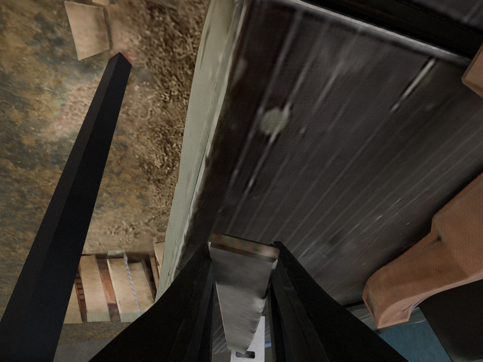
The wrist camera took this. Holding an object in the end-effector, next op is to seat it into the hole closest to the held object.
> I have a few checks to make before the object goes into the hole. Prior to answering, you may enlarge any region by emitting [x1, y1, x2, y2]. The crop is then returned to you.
[180, 262, 280, 362]
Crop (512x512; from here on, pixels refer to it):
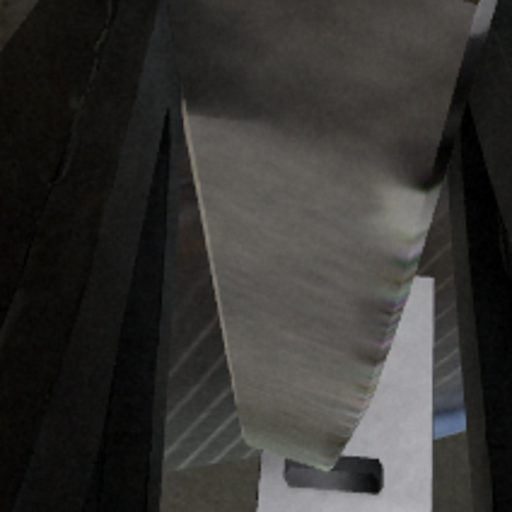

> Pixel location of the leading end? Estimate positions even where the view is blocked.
[289, 445]

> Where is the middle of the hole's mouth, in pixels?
[333, 472]

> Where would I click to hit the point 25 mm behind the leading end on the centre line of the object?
[289, 433]

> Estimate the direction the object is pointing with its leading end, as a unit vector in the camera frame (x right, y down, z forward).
[-0.02, 0.62, 0.78]

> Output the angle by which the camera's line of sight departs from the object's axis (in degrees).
5

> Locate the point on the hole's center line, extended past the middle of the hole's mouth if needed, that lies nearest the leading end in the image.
[333, 471]

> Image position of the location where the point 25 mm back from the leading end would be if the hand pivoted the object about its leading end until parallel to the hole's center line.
[287, 424]

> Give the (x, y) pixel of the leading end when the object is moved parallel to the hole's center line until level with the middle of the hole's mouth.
[289, 447]

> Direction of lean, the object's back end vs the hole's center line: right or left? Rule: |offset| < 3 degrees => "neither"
neither

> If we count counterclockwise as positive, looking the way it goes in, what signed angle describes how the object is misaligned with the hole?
-11°

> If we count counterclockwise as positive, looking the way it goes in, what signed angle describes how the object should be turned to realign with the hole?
11°

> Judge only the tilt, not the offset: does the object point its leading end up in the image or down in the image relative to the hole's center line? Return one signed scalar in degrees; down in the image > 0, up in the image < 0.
-4

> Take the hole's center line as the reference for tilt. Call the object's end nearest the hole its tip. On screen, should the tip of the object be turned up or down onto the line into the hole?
down

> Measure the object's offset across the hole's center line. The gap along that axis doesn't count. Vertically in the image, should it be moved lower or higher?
Lower

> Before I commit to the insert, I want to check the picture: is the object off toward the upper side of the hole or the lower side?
It's off toward the upper side in the picture.
